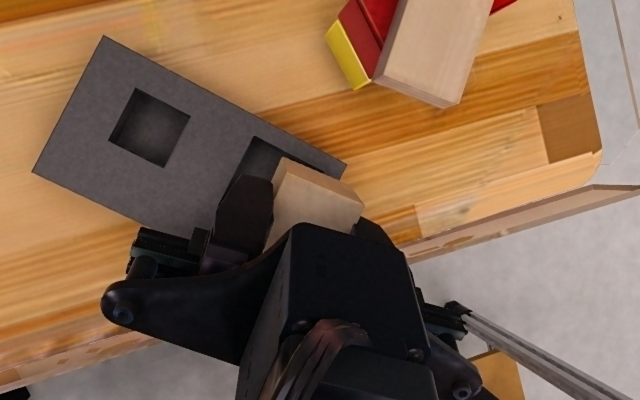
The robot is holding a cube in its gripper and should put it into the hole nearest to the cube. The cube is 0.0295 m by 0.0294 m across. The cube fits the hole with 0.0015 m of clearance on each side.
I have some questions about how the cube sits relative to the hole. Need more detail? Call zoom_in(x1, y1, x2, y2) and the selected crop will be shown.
zoom_in(110, 10, 420, 320)
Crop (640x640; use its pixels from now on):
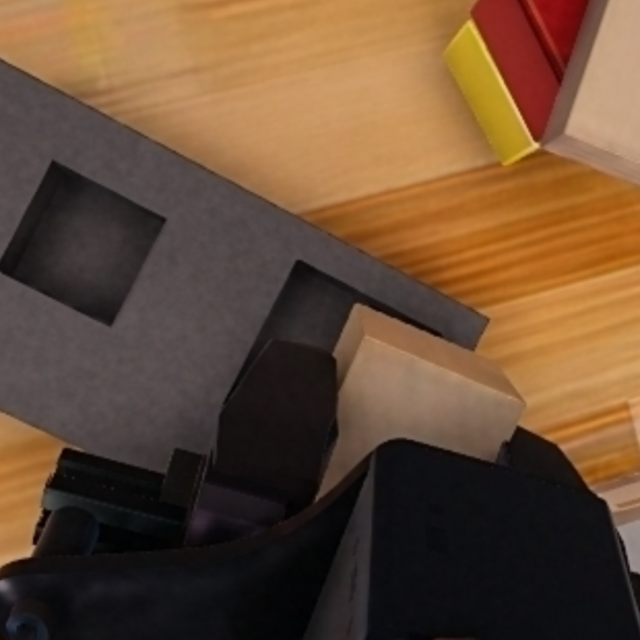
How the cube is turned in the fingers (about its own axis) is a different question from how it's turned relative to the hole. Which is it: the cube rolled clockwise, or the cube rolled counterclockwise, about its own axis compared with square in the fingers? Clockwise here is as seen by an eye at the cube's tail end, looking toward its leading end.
clockwise
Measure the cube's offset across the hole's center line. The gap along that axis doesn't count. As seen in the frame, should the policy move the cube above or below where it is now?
Above
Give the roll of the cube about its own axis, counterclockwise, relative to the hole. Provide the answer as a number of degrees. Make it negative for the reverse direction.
4
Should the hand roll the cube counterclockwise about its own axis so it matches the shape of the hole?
no
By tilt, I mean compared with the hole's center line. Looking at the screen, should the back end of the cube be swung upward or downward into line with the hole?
upward
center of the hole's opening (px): (334, 371)
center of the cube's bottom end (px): (395, 402)
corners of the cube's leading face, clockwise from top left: (355, 301), (497, 361), (433, 497), (292, 442)
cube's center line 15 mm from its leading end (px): (402, 424)
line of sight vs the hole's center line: 6°
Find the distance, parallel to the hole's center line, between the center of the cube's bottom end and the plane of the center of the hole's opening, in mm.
Can't tell exactly from nearly end-on: probably 4 to 27 mm. A side view would help.
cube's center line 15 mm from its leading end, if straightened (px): (408, 407)
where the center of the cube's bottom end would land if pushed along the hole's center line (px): (389, 399)
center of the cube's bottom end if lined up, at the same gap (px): (338, 373)
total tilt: 12°
